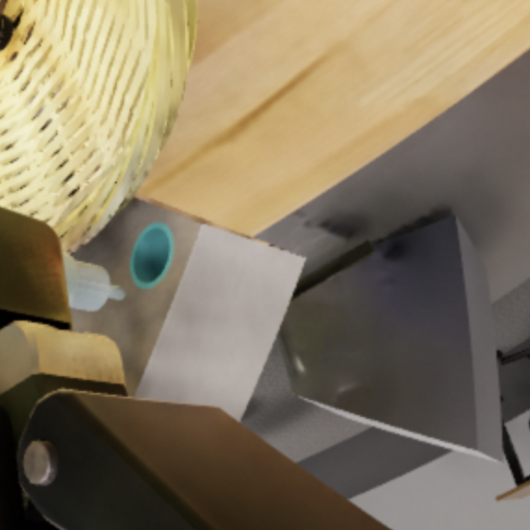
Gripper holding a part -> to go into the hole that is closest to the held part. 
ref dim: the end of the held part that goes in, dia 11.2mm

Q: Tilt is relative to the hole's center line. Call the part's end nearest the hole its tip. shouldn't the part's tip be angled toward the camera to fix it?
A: yes
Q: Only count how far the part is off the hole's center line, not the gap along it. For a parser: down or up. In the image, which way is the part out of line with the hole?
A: down
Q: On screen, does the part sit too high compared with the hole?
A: No
